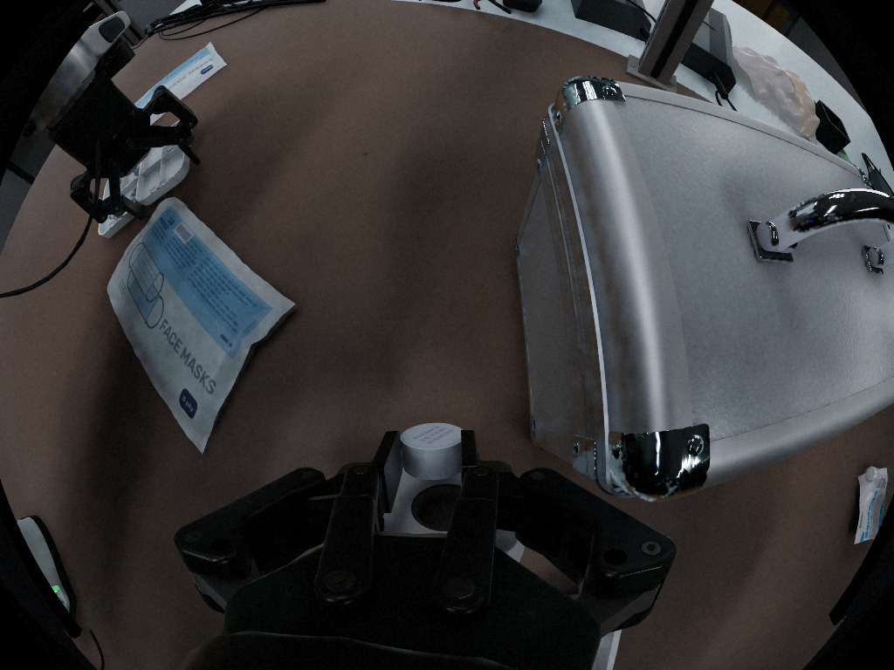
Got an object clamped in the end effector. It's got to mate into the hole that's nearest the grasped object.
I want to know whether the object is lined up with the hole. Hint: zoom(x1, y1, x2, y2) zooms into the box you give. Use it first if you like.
zoom(350, 400, 530, 580)
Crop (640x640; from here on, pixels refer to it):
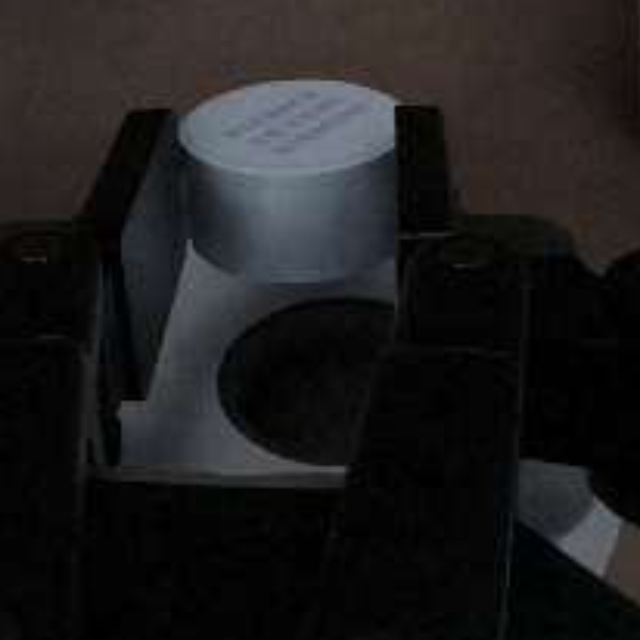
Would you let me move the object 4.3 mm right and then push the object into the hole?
No. Tilt the object's tail end 9 deg to the near side, pivoting on its leading end. Then make that move, and push it straight in.
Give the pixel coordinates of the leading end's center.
(301,226)
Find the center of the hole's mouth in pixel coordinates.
(341,376)
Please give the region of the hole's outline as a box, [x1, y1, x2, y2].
[230, 304, 453, 456]
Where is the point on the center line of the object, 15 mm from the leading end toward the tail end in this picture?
(294,125)
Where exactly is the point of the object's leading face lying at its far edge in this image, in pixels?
(300,177)
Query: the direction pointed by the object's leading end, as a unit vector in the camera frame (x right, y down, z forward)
[0.05, 0.99, 0.13]
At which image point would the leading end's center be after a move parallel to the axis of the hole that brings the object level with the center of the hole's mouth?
(312,380)
